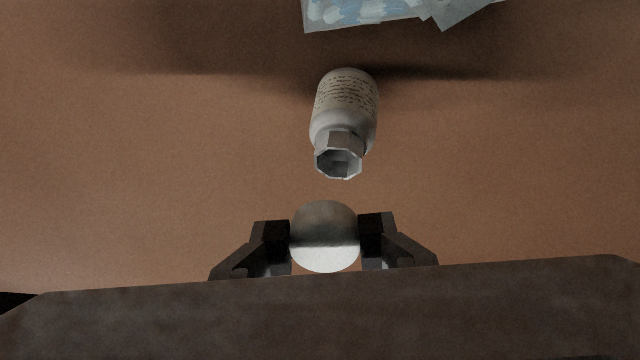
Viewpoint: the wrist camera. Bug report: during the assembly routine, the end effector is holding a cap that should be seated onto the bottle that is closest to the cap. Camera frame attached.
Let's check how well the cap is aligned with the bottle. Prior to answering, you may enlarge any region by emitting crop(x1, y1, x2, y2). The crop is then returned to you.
crop(240, 110, 410, 280)
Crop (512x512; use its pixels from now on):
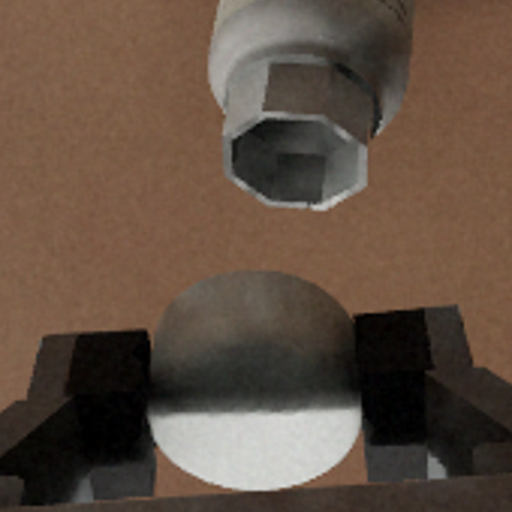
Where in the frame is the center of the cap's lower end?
(256,348)
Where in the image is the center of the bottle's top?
(294,162)
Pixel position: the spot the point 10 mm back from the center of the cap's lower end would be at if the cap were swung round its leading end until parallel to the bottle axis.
(247,409)
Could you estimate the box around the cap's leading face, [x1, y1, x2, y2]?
[153, 267, 359, 423]
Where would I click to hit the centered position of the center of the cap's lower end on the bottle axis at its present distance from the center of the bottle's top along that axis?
(268,338)
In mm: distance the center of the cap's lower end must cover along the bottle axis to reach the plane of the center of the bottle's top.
33.1 mm
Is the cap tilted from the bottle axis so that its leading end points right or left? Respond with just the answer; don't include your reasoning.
left
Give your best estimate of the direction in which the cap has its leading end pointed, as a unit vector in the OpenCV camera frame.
[0.03, -0.59, 0.81]
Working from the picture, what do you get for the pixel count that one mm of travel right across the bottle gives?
6.4
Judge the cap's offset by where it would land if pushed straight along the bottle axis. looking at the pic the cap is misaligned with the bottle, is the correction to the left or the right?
to the right
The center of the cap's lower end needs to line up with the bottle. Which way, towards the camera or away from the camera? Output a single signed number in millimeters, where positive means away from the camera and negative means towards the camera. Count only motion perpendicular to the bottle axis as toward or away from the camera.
-3.1
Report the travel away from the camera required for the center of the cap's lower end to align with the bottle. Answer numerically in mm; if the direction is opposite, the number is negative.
-3.1
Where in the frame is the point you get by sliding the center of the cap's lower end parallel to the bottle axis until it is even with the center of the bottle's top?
(282,173)
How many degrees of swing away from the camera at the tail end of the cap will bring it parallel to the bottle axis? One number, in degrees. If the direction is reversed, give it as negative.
16.0
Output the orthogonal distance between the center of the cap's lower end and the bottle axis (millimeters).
3.5 mm
